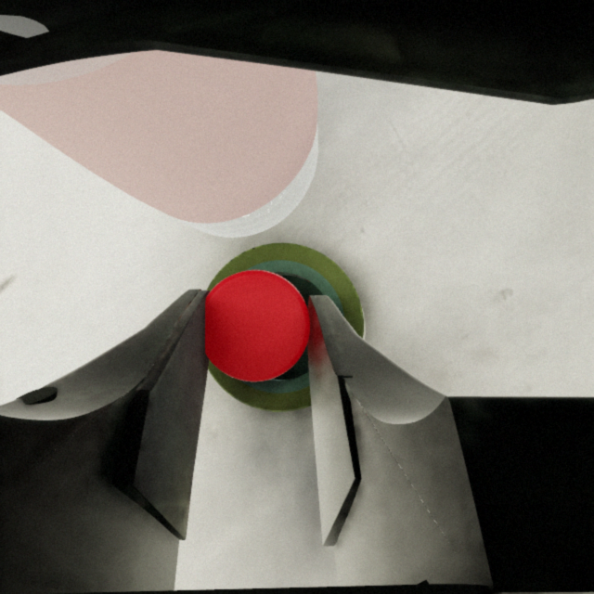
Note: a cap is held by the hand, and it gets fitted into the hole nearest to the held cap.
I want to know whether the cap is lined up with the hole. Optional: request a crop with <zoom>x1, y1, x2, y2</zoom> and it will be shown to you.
<zoom>140, 200, 390, 450</zoom>
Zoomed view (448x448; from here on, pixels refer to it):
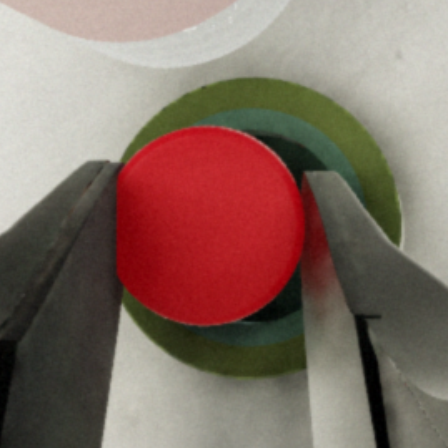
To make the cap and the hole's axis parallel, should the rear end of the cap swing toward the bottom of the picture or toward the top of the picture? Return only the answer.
up
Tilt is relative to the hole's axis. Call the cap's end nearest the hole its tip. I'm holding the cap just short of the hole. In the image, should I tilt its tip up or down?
Down
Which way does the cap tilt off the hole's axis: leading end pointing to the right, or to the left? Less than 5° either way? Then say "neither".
left
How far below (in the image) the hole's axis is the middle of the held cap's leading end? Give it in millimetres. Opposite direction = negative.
-0.1
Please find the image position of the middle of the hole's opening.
[248, 225]
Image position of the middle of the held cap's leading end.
[208, 220]
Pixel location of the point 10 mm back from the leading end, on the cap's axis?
[204, 226]
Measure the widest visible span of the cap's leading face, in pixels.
191
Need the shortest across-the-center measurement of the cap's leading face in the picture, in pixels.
188
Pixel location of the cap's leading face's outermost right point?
[303, 218]
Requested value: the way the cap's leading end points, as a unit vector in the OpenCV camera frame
[-0.03, -0.04, 1.00]
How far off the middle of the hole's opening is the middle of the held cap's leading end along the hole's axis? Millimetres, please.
Can't tell exactly when looking along the axis: roughly 0 to 16 mm. A look from the side would settle it.
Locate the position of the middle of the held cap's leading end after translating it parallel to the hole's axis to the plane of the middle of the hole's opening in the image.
[223, 225]
